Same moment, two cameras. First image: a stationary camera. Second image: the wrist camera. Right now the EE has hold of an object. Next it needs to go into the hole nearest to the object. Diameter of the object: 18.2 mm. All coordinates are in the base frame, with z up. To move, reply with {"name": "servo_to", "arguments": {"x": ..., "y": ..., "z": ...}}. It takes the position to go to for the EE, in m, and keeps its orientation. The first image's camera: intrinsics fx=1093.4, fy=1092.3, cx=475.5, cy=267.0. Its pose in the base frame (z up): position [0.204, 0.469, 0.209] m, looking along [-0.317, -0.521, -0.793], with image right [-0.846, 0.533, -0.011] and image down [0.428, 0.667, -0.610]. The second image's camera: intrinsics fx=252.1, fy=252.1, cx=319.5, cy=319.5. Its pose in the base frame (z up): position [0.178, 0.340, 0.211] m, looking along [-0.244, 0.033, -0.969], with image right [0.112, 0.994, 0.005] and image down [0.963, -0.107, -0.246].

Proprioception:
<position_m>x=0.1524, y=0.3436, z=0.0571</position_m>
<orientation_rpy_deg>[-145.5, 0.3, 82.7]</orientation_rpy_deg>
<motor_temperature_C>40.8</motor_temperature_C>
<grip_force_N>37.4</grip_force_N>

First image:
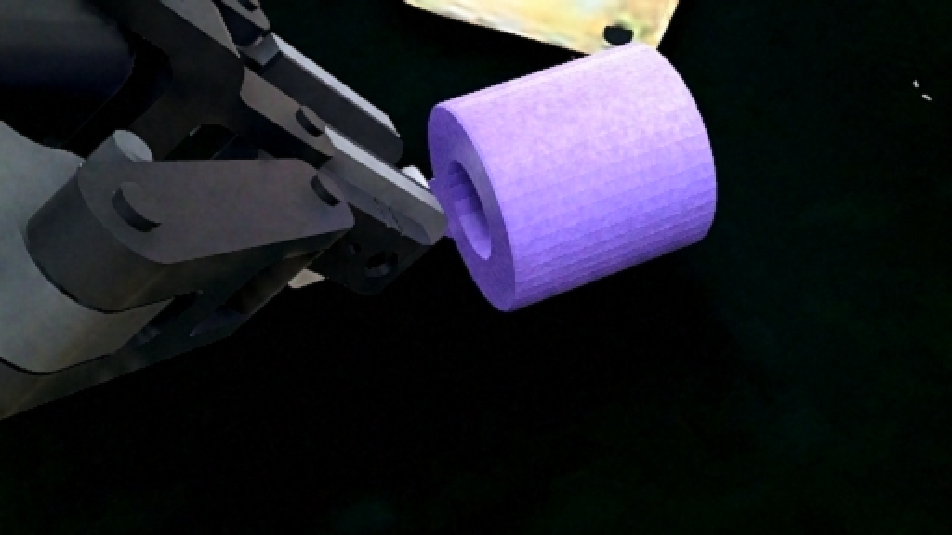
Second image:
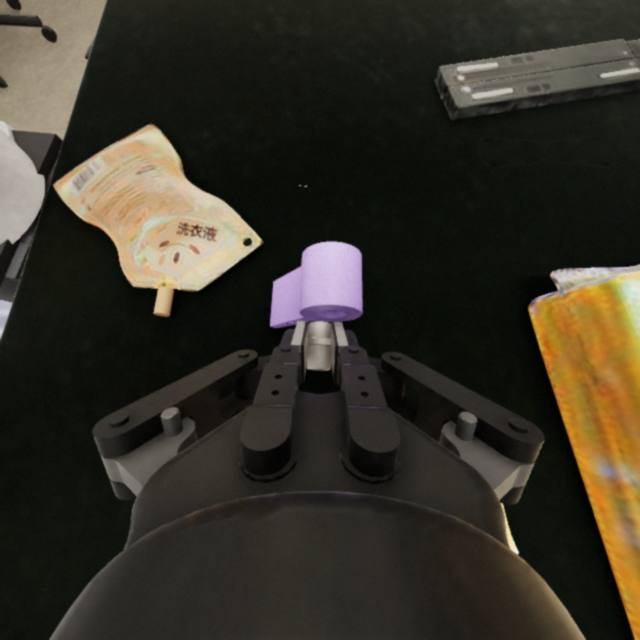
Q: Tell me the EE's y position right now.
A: 0.3436
